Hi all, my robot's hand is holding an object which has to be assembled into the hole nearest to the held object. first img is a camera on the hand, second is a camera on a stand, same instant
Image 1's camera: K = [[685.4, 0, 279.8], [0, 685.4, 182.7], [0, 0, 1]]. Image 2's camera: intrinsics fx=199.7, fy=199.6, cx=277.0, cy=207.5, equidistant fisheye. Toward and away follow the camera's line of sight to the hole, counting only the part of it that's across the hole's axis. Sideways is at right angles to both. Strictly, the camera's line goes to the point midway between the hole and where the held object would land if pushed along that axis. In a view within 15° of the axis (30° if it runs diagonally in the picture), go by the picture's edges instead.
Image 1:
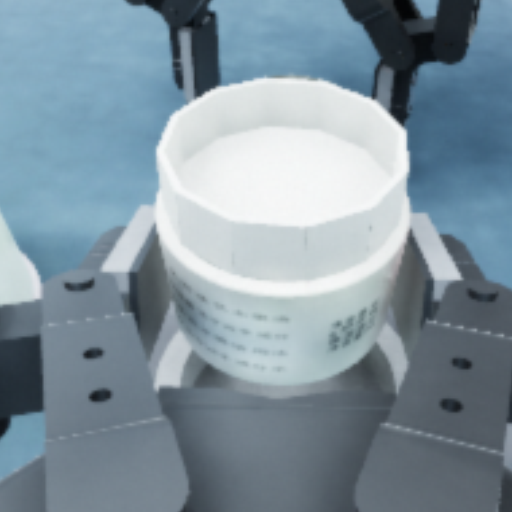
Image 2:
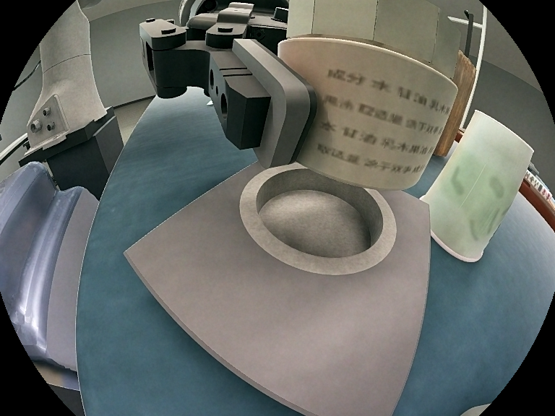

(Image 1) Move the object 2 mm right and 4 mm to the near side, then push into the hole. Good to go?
Yes. It's already straight, so go ahead.
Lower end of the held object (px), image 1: [281, 297]
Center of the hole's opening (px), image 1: [288, 381]
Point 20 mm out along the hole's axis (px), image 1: [289, 329]
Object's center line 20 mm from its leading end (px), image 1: [282, 234]
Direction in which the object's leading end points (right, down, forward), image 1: [-0.01, 0.78, 0.63]
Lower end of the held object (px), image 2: [350, 148]
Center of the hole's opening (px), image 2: [322, 202]
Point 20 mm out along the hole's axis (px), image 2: [333, 159]
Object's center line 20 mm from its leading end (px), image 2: [364, 89]
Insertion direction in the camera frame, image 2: [-0.07, 0.74, 0.67]
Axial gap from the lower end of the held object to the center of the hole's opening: 26 mm
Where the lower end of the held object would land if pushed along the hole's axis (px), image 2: [332, 207]
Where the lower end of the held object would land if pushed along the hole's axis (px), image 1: [279, 367]
